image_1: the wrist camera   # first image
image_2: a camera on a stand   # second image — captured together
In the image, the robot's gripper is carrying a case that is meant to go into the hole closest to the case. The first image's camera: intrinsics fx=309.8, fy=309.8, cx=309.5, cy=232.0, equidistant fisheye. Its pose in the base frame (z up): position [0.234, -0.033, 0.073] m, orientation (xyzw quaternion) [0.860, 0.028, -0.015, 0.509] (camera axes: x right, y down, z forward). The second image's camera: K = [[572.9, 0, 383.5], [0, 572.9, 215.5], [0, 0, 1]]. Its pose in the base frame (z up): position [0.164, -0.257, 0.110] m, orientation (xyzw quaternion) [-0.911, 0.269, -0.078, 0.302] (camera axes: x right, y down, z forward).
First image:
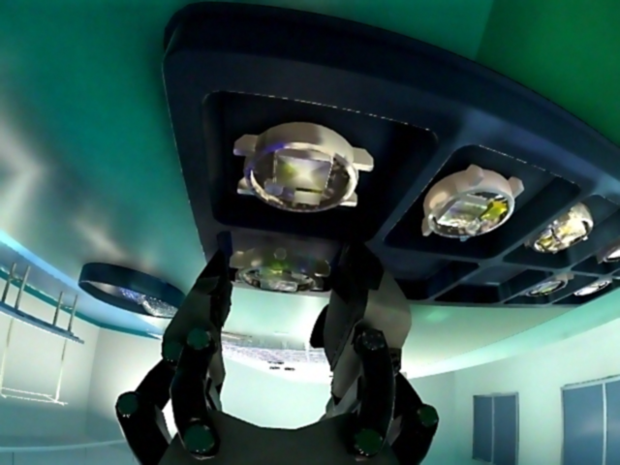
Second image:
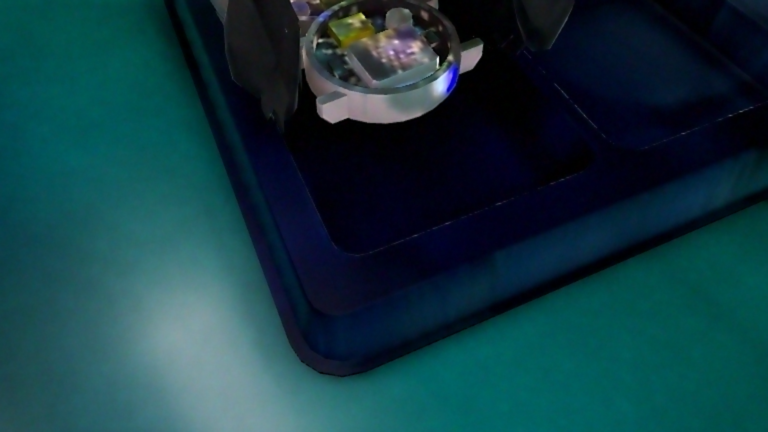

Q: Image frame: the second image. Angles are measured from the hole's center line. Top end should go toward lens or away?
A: away
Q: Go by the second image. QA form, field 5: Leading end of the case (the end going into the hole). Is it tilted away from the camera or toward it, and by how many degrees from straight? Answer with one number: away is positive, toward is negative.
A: 2°
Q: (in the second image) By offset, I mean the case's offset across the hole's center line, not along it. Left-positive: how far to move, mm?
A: -7.7 mm
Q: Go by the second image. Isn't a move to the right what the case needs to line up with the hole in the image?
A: Yes
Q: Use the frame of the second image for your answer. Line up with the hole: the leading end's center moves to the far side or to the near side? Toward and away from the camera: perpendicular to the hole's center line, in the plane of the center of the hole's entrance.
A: near side
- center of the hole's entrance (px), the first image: (282, 267)
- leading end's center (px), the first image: (280, 261)
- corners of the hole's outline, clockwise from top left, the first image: (216, 229), (363, 249), (328, 292), (225, 280)
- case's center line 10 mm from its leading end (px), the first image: (278, 281)
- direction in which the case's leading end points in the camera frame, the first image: [0.06, -0.89, 0.45]
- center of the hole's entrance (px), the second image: (414, 112)
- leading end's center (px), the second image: (382, 73)
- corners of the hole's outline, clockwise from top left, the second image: (251, 70), (465, 8), (604, 162), (340, 262)
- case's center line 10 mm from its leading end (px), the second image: (381, 39)
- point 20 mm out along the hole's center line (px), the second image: (416, 41)
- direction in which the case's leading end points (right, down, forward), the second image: [0.01, 0.57, 0.82]
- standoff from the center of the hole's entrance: 2.3 mm
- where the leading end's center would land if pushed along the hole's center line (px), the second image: (382, 80)
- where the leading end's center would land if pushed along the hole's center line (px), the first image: (281, 256)
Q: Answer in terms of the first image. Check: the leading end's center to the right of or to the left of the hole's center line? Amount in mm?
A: left, 1.3 mm
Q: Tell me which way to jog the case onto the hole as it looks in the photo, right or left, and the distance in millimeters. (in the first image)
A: Right, 1.3 millimeters
